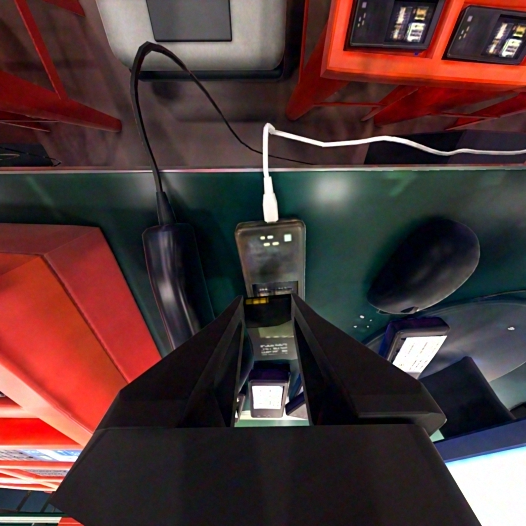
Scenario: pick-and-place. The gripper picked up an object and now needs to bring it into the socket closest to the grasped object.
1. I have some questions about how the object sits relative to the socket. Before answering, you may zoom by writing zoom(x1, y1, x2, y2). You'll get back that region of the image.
zoom(200, 250, 330, 380)
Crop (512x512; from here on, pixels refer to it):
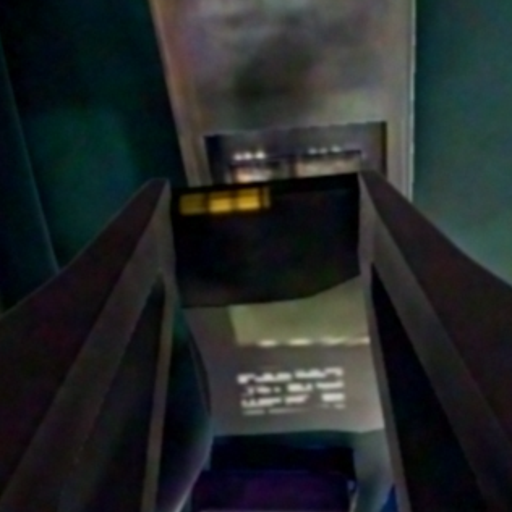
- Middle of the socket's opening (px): (304, 226)
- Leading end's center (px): (277, 292)
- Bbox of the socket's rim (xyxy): [201, 119, 389, 313]
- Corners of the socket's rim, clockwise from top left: (201, 135), (388, 119), (389, 302), (236, 313)
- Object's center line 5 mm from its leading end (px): (278, 314)
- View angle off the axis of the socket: 47 deg
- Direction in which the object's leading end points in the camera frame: [0.01, -0.46, 0.89]
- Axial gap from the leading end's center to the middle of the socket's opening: 23.9 mm
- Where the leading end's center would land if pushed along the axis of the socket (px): (273, 199)
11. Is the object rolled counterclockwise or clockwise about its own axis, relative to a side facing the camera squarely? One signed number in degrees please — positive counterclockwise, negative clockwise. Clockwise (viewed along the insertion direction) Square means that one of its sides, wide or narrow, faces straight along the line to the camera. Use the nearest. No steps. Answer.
+5
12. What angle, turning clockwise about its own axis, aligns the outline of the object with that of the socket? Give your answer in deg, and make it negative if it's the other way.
+1
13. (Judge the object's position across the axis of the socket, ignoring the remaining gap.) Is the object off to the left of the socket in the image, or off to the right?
It's off to the left.
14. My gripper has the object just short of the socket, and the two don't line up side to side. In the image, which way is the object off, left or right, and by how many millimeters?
Left, 6.2 mm
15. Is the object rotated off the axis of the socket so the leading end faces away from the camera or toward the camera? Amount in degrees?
Away, 5 deg
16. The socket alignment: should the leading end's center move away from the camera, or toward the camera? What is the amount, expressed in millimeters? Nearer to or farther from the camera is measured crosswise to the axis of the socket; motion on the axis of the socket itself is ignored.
Away, 8.8 mm
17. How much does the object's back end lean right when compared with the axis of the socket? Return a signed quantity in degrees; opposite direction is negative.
0
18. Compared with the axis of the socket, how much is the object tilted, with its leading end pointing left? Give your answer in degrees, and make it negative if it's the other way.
0
